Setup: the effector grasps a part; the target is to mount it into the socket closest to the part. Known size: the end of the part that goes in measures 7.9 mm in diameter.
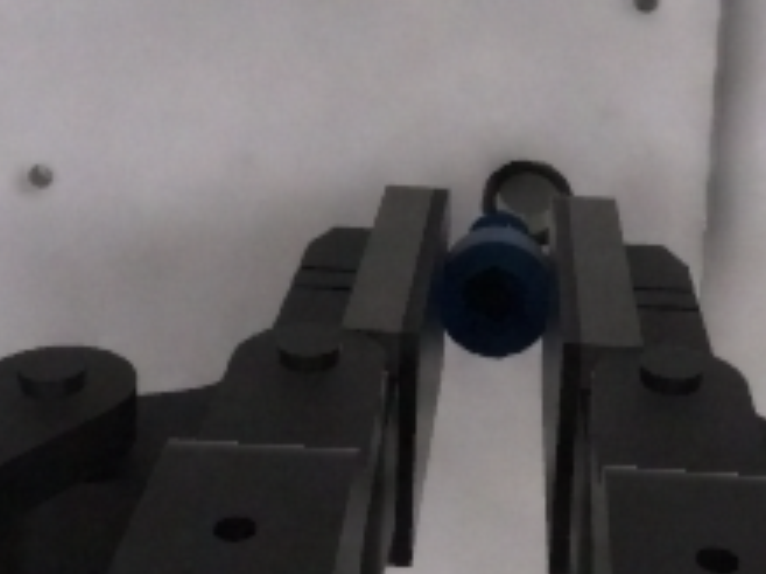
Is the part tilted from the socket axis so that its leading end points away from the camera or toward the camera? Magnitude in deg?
away, 7°

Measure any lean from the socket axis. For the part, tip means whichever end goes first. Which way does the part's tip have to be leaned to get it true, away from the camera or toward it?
Toward

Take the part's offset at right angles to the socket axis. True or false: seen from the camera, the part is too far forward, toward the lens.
True

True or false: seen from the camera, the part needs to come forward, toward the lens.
False

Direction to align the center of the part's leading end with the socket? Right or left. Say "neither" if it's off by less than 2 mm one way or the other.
right

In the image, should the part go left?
No

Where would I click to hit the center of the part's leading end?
[499, 242]

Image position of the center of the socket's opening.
[528, 204]

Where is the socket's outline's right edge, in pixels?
[560, 207]

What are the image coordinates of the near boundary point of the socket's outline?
[530, 172]

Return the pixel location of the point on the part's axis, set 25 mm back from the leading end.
[495, 293]

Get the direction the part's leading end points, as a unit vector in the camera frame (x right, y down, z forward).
[0.03, -0.06, 1.00]

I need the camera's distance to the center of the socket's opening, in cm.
19.9 cm

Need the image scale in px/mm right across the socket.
7.3

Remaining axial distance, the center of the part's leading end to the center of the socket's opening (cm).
2.1 cm

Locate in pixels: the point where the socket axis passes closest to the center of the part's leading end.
[525, 255]
